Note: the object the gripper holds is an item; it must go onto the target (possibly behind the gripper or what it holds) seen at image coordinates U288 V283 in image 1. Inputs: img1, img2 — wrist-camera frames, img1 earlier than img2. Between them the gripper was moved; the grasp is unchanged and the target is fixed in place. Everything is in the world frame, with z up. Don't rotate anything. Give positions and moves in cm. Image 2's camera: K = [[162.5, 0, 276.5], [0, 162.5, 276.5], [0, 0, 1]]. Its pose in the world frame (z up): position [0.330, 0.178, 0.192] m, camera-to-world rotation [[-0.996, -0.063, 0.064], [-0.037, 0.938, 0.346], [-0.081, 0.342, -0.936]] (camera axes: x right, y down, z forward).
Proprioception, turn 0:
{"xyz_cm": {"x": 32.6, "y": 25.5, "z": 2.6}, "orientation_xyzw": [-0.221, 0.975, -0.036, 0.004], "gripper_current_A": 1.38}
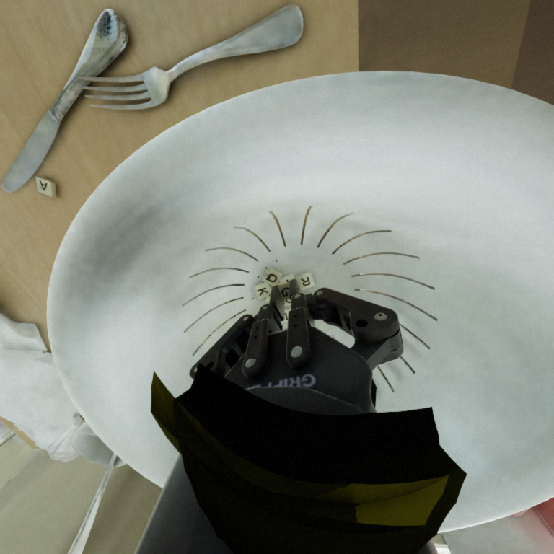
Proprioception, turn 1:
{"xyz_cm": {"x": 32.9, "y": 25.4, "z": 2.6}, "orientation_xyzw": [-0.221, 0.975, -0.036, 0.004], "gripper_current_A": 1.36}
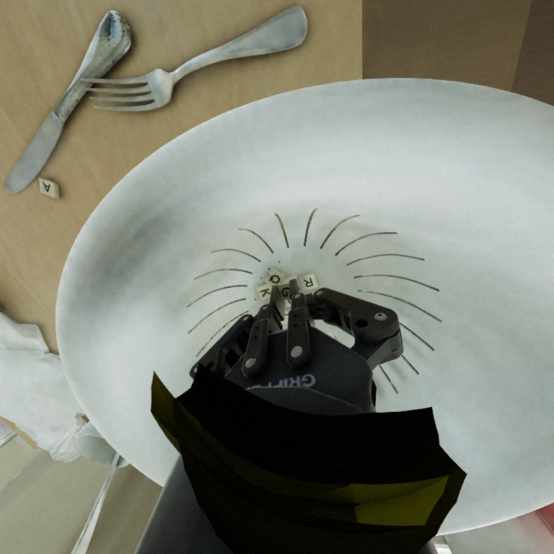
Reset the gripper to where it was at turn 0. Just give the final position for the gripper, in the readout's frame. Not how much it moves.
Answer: {"x": 32.6, "y": 25.5, "z": 2.6}
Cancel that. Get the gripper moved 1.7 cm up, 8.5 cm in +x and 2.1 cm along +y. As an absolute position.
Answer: {"x": 41.4, "y": 27.5, "z": 4.3}
